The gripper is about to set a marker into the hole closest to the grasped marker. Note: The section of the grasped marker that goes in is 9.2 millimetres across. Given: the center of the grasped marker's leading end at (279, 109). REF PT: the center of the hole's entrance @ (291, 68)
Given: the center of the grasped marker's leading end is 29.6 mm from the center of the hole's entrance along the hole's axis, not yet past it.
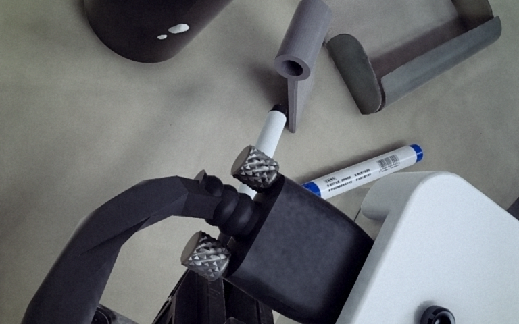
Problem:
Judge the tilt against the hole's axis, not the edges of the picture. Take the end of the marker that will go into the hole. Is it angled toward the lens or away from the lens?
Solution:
Away from the lens
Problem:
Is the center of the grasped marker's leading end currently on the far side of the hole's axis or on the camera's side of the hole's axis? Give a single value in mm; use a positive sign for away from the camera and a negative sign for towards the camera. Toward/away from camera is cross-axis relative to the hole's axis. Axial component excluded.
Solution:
-7
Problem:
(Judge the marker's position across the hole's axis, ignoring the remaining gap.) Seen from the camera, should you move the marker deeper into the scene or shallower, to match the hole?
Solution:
Deeper
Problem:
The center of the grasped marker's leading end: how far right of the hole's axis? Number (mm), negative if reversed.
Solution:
2
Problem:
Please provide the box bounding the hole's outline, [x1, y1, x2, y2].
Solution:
[280, 60, 303, 75]
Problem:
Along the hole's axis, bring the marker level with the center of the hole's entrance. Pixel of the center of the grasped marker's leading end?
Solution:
(298, 62)
